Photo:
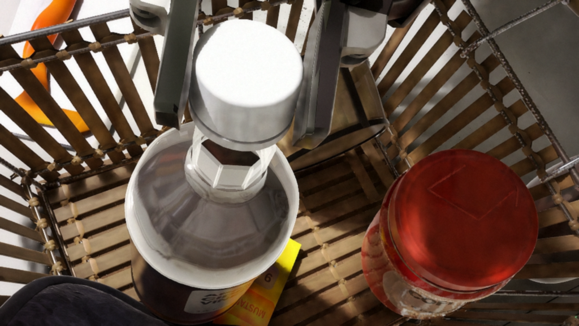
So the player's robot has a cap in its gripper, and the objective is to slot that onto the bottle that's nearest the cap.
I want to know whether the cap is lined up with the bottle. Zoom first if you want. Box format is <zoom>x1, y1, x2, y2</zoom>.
<zoom>140, 30, 310, 200</zoom>
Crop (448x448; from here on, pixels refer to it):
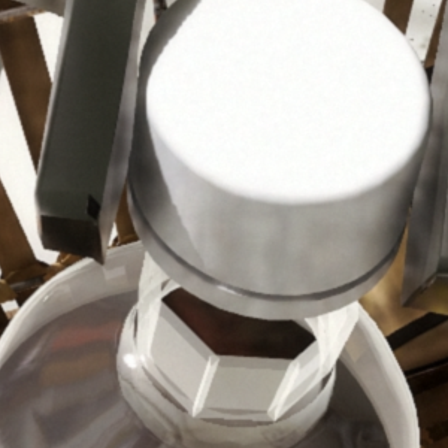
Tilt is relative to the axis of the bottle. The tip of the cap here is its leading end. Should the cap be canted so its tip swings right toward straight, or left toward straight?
Left
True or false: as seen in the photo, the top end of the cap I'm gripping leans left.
True
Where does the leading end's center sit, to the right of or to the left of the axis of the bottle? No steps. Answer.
left
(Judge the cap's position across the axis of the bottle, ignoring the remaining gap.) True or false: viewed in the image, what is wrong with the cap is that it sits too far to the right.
False
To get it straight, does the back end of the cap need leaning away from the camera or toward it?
Toward the camera
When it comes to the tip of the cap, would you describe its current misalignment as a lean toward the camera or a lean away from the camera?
Toward
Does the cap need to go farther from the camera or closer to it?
Closer to the camera, by 2.2 mm.
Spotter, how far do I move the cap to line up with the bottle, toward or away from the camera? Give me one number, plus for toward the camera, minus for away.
+2.2 mm
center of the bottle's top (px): (255, 272)
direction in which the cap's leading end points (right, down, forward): [-0.22, 0.52, 0.82]
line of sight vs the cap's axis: 38.5 degrees
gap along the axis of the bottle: 13.1 mm
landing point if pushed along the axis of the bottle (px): (249, 253)
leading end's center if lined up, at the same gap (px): (273, 220)
